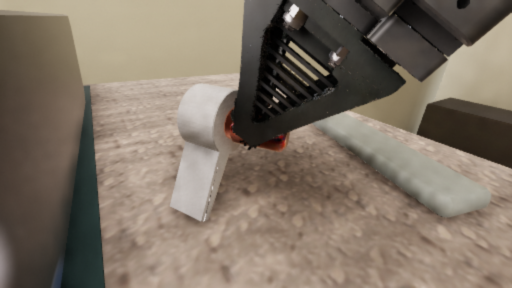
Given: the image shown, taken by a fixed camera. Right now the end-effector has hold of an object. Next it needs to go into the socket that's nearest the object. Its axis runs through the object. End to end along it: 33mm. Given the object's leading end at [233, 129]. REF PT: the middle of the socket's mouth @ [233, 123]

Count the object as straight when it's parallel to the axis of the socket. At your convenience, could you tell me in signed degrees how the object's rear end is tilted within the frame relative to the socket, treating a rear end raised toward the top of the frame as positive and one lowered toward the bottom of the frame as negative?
+3°

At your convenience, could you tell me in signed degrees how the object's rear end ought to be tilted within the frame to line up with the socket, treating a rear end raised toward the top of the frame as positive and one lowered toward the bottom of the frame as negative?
-3°

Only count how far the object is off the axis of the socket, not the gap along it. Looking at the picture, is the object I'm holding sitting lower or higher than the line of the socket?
lower

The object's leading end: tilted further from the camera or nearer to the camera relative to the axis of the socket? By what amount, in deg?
nearer, 8°

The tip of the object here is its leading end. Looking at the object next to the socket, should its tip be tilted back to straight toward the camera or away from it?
Its tip should be tilted back away from the camera.

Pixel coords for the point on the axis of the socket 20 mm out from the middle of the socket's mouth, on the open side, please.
[263, 130]

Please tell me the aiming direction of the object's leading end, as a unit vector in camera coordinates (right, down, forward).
[-0.93, -0.20, 0.29]

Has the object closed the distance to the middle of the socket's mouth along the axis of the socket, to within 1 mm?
yes

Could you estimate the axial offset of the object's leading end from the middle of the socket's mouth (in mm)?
0.9 mm

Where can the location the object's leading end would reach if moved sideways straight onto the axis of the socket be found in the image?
[234, 123]

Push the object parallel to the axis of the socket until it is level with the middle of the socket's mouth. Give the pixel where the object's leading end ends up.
[232, 129]

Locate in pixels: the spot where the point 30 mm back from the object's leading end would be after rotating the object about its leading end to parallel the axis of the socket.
[279, 141]
